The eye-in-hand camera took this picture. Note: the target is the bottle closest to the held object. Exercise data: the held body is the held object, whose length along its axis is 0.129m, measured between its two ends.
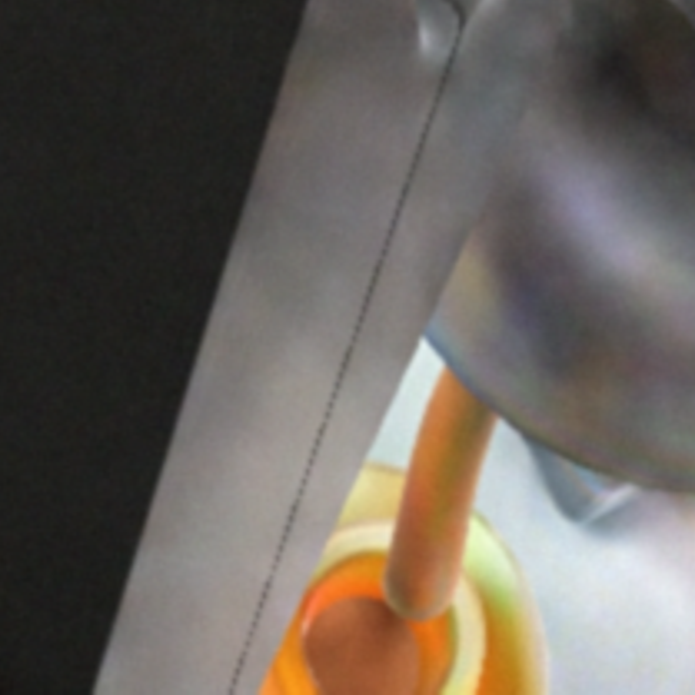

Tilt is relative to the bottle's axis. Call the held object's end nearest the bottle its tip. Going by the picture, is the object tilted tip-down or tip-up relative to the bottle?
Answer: tip-down
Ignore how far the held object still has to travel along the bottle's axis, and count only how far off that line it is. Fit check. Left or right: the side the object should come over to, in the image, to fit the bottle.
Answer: Left
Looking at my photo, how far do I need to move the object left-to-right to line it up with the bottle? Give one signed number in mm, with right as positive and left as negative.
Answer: -1.7 mm
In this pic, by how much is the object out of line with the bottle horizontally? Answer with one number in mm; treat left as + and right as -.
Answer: -1.7 mm
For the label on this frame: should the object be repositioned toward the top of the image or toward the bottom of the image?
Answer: Bottom
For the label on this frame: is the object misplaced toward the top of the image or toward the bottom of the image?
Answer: Top
